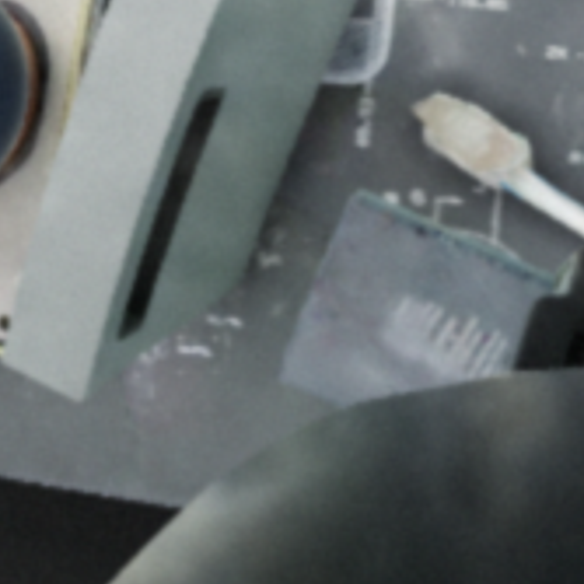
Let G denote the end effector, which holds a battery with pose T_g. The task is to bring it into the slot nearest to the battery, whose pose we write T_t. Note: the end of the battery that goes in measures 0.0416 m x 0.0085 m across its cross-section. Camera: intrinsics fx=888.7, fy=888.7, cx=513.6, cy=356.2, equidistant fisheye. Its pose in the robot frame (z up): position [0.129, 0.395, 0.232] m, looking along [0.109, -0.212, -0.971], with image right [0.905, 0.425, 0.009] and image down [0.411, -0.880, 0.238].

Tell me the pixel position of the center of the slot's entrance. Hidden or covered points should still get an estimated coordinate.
x=167, y=216
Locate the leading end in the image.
x=311, y=284
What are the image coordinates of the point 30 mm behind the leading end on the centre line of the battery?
x=450, y=347
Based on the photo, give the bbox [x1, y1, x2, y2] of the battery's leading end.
[271, 186, 355, 381]
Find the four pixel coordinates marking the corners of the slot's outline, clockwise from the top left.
x=198, y=99, x=222, y=97, x=143, y=319, x=117, y=336
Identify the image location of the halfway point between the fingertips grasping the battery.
x=561, y=392
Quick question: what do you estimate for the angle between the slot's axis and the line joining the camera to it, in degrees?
72.2°
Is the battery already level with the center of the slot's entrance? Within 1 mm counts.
No
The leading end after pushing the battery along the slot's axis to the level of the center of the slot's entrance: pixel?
x=192, y=230
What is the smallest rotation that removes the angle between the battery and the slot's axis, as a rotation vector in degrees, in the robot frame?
[0, -1, 0]
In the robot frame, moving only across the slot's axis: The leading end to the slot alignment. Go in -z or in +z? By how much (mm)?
+z, 18.6 mm
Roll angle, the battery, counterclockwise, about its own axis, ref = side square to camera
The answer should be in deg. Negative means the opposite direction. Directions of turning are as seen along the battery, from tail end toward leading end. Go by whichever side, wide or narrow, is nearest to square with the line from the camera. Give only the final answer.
19.2
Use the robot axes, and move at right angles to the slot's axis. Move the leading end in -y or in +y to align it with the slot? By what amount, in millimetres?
+y, 4.8 mm
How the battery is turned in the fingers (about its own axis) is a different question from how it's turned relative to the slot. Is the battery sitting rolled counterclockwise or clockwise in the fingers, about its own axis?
Counterclockwise
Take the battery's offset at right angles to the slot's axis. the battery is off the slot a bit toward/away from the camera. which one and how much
away, 19.2 mm
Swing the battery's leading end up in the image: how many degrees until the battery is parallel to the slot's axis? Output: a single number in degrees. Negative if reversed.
0.2
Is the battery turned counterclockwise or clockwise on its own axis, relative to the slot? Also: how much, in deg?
Counterclockwise, 1.9°
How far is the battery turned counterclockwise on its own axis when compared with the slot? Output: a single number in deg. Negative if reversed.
1.9
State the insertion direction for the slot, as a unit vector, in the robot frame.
[-1.00, 0.00, 0.00]
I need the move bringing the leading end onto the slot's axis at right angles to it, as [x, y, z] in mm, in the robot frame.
[0.0, 4.8, 18.6]
